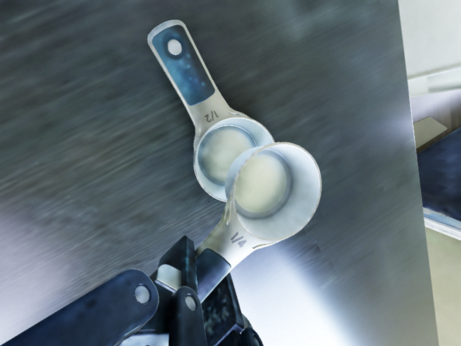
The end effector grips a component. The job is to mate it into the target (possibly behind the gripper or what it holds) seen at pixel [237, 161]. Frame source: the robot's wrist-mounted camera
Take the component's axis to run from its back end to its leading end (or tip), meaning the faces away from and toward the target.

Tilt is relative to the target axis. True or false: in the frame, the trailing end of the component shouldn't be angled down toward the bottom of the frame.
False

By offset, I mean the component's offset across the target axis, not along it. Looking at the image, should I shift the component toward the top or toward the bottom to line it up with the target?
Shift it toward the top of the image.

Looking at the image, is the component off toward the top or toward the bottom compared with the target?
It's off toward the bottom of the image.

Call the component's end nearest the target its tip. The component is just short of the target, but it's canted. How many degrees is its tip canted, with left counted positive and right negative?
+3°
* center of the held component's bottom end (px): (260, 184)
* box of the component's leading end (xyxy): [224, 146, 292, 219]
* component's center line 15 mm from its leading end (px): (270, 189)
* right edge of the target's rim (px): (276, 160)
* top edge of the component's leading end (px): (260, 146)
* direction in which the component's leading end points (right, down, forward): [-0.29, -0.16, 0.95]

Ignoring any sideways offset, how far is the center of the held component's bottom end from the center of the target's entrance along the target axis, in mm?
Hard to tell from this far: probably 15 to 31 mm. A closer look would settle it.
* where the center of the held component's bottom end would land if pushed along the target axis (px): (248, 175)
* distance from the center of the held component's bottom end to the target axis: 15.4 mm
